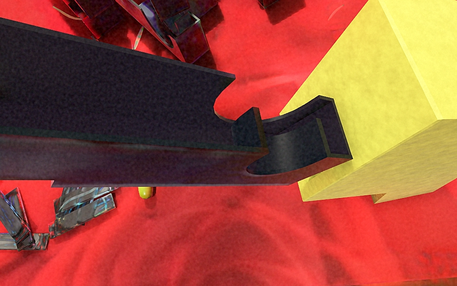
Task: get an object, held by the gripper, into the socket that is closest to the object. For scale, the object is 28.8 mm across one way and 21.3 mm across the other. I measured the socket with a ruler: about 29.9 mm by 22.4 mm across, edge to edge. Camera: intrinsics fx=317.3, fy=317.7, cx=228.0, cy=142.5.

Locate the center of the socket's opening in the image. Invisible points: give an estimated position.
(316, 142)
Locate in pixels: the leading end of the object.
(309, 144)
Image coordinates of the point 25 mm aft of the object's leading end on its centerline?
(255, 139)
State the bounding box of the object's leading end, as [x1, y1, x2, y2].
[275, 98, 353, 185]
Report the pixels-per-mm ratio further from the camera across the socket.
1.5
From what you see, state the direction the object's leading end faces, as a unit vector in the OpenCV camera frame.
[0.81, 0.07, 0.58]
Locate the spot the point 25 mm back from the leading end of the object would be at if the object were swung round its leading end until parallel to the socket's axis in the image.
(243, 147)
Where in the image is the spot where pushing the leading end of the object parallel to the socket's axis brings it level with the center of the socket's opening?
(330, 143)
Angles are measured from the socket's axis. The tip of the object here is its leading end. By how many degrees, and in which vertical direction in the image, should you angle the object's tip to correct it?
5° up
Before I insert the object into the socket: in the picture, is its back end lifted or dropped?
Lifted
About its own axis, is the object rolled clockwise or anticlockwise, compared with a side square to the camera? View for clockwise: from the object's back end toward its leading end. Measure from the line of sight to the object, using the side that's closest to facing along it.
Anticlockwise
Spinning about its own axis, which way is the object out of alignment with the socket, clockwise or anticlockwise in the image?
It's out clockwise.
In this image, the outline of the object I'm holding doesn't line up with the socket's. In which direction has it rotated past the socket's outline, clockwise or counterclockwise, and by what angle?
Clockwise, 3°.
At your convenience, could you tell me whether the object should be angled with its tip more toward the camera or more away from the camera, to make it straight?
Toward
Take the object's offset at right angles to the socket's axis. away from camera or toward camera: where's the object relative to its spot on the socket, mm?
toward camera, 8.8 mm
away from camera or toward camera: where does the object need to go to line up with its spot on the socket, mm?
away from camera, 8.8 mm
